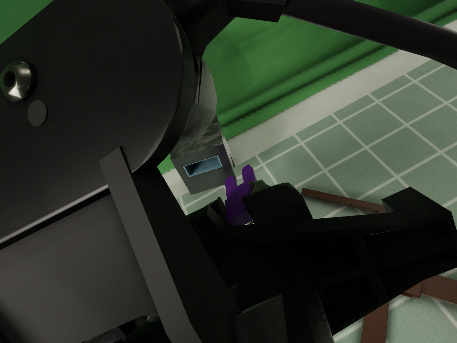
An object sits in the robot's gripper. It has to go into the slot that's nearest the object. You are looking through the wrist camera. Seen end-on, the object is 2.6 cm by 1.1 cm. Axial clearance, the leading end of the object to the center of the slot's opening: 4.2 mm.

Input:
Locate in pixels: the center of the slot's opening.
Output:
[203, 166]

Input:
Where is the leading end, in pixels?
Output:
[237, 172]

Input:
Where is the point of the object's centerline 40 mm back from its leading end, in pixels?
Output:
[246, 209]

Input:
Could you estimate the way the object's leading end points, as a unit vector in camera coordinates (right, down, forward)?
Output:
[-0.11, -0.62, 0.77]

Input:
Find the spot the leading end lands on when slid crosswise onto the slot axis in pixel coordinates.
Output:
[203, 170]

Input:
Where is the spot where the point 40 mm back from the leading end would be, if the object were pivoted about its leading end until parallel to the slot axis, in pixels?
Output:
[248, 211]

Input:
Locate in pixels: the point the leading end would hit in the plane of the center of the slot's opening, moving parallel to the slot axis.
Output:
[237, 169]

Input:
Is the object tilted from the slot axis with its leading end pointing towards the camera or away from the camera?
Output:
Away

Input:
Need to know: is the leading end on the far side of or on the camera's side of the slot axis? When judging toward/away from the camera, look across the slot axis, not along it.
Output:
Far side

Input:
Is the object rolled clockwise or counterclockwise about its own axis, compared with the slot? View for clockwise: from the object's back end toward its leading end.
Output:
Counterclockwise

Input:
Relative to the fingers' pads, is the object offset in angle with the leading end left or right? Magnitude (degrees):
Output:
0.0°

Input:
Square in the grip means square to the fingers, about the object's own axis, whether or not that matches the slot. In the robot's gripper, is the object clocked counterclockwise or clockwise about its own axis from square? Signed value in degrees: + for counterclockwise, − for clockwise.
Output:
8.5

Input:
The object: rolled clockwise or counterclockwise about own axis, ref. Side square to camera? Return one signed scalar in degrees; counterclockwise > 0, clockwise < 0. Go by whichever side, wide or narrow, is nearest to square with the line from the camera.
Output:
24.9

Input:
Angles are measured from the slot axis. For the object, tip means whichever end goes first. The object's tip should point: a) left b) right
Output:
a

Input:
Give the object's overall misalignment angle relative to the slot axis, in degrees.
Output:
4.8°
